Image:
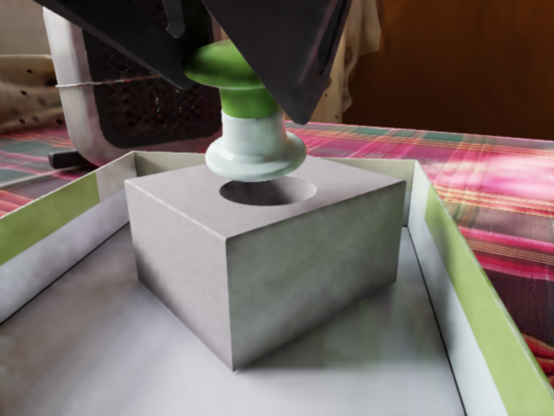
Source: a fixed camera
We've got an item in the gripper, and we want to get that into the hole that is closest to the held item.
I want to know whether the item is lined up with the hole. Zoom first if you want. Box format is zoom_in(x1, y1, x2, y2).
zoom_in(140, 20, 380, 260)
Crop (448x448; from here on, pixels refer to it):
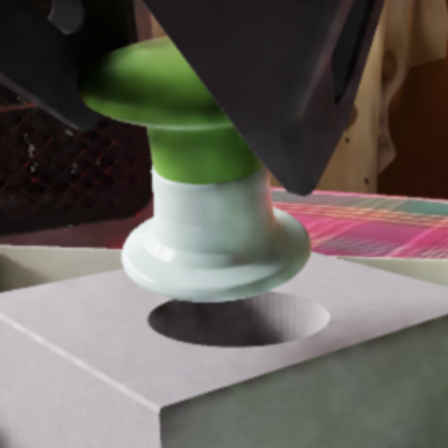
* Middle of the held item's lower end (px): (217, 254)
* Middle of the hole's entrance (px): (238, 315)
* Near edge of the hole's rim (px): (240, 347)
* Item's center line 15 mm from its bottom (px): (210, 168)
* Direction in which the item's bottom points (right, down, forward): [0.05, 0.81, 0.58]
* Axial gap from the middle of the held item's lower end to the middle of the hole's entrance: 14.0 mm
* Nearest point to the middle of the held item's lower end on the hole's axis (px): (237, 239)
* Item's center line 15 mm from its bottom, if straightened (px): (214, 161)
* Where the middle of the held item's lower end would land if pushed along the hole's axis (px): (219, 334)
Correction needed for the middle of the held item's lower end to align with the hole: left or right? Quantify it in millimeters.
3.5 mm right
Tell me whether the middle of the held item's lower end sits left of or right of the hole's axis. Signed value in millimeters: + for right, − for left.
-3.5
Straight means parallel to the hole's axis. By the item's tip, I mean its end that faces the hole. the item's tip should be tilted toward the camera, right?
yes
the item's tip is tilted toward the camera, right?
no
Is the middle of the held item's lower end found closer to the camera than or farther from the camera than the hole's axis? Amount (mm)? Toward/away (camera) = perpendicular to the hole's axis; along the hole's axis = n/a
10.0 mm closer
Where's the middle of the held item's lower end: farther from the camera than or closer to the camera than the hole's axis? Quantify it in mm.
10.0 mm closer
